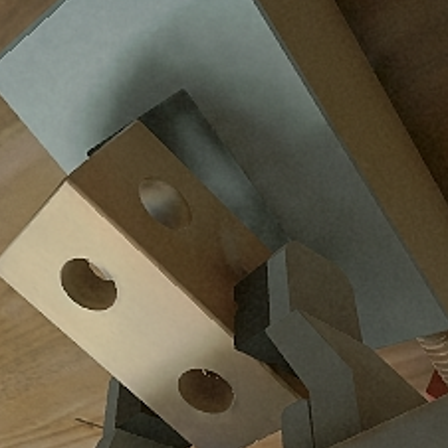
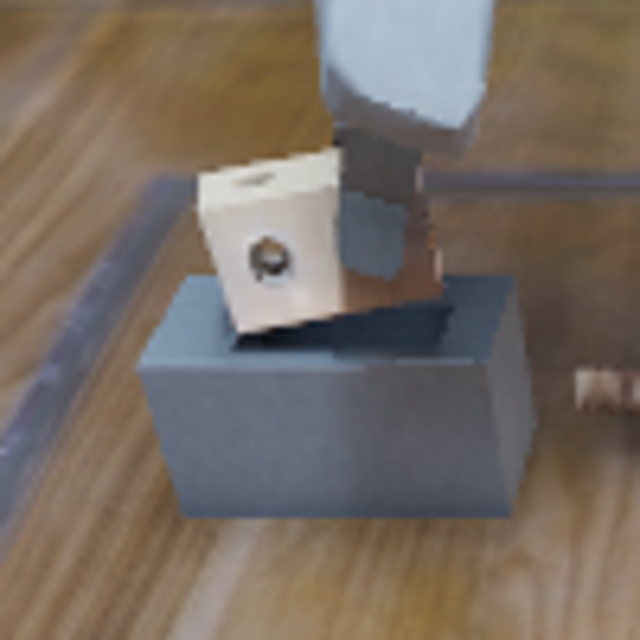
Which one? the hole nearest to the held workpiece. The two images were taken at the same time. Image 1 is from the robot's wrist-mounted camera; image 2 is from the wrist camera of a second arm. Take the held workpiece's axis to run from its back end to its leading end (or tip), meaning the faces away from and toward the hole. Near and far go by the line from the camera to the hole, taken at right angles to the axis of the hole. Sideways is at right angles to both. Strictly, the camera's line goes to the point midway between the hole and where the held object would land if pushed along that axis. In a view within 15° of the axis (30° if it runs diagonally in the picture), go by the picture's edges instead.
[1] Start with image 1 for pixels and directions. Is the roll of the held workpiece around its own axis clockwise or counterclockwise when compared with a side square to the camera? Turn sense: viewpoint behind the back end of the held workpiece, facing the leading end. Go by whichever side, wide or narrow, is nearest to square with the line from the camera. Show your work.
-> Across its leading end, its midline runs from (99, 161) to (293, 348)
Square to the camera, that would run from (84, 184) to (313, 332)
So it's rolled about 14° clockwise
So: Clockwise
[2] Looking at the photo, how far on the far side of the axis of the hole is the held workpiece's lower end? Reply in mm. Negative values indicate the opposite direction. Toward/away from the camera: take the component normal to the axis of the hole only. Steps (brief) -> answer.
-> Image 1: leading end at (200, 259), hole at (214, 232)
Image 2: leading end at (340, 297), hole at (344, 326)
Let g be the gap along the axis, d the offset away from image 1's camera, and s the offset to the right in image 1
s ≈ 0.0 mm
In image 1 it looks 6.9 mm out along the axis: 0.62 g + 0.78 d = 6.9
In image 2 it looks 6.9 mm out along the axis: 0.94 g - 0.34 d + 0.09 s = 6.9
Solving: g = 8.2 mm, d = 2.3 mm
So: 2.3
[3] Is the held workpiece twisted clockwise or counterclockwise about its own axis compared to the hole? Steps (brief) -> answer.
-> Across its leading end, its midline runs from (99, 161) to (293, 348)
Matched to the hole, that would run from (119, 144) to (271, 359)
So it's rolled about 13° counterclockwise
So: Counterclockwise
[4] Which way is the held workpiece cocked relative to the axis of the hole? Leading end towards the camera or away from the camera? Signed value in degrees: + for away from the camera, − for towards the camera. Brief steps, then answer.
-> Leading end at (200, 259)
30 mm back along its center line: (148, 339)
If it were straight, that would be at (151, 350)
The difference has a component of 7.8 px towards the camera
At about 3.4 px/mm, that's 7.8 / 3.4 = 2.3 mm
Its back end leans asin(2.3 / 30) = 4° that way, so its leading end points away from the camera
So: 4
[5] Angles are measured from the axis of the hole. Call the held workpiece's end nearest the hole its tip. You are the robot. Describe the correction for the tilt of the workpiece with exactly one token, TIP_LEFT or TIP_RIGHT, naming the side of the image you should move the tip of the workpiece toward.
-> TIP_LEFT
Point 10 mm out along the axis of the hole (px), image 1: (201, 257)
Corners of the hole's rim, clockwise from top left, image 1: (85, 152), (184, 87), (338, 308), (238, 341)
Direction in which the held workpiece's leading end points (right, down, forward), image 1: [0.31, -0.56, 0.77]
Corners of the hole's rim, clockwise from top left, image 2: (254, 304), (454, 304), (438, 349), (231, 350)
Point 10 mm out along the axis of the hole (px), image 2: (335, 287)
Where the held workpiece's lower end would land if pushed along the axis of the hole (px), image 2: (346, 329)
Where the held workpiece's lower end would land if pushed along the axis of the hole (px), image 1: (211, 238)
